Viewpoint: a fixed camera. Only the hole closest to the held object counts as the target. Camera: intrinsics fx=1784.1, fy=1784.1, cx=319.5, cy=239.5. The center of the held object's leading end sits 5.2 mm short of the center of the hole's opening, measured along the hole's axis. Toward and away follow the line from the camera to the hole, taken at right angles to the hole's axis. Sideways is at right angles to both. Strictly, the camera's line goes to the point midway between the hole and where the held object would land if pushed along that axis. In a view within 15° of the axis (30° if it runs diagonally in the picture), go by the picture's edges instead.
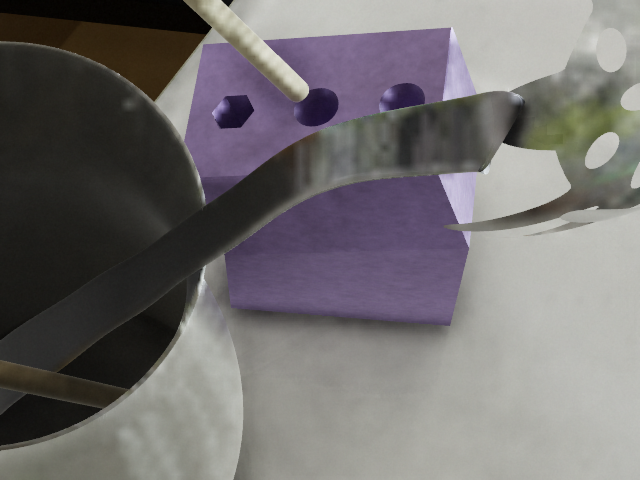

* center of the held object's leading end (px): (302, 94)
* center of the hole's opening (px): (316, 107)
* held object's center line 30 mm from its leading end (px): (222, 19)
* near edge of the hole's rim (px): (324, 123)
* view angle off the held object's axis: 54.4°
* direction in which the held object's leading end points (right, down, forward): [0.59, 0.51, 0.63]
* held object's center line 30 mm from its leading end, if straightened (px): (263, 17)
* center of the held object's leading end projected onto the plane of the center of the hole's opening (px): (308, 107)
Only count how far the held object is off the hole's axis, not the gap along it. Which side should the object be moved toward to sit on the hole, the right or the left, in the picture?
right
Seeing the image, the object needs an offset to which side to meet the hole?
The right
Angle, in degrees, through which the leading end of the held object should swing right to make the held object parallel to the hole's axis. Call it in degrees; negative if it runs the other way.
-16.1
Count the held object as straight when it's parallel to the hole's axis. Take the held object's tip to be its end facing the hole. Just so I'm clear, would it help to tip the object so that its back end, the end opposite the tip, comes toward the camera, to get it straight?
Yes
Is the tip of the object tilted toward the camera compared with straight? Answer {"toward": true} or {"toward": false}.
{"toward": true}
